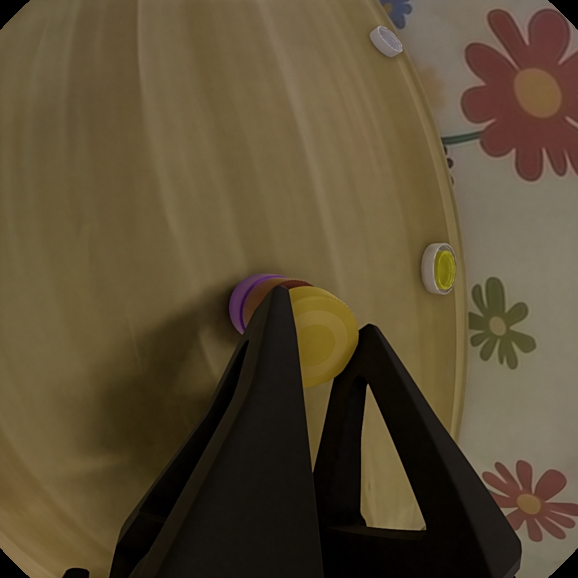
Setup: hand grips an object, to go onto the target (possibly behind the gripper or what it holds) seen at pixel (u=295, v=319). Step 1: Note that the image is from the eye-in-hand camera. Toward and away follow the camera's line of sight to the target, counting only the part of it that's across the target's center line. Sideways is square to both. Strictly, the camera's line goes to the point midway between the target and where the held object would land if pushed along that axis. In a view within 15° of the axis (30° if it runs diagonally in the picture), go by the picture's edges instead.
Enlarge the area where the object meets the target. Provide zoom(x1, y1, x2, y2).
zoom(200, 250, 380, 430)
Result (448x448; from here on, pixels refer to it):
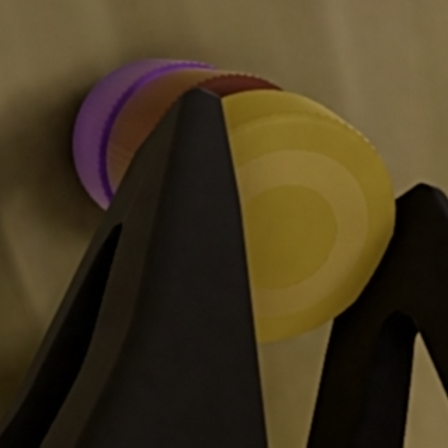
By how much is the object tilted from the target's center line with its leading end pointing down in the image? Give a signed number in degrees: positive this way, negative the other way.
-14
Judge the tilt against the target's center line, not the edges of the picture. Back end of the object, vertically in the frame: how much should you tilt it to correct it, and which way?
14°, up
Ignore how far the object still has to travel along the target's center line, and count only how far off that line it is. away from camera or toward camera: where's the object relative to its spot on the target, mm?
toward camera, 4 mm
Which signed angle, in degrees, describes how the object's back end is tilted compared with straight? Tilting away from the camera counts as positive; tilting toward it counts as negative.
-8°
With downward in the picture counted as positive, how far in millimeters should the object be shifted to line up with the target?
-3 mm
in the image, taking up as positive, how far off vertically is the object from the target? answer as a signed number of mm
-3 mm
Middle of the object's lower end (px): [256, 203]
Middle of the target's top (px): [236, 173]
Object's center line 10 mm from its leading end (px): [282, 237]
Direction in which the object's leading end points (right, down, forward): [-0.24, -0.24, 0.94]
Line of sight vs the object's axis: 29 degrees
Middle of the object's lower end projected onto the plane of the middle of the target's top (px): [208, 182]
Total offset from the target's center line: 5 mm
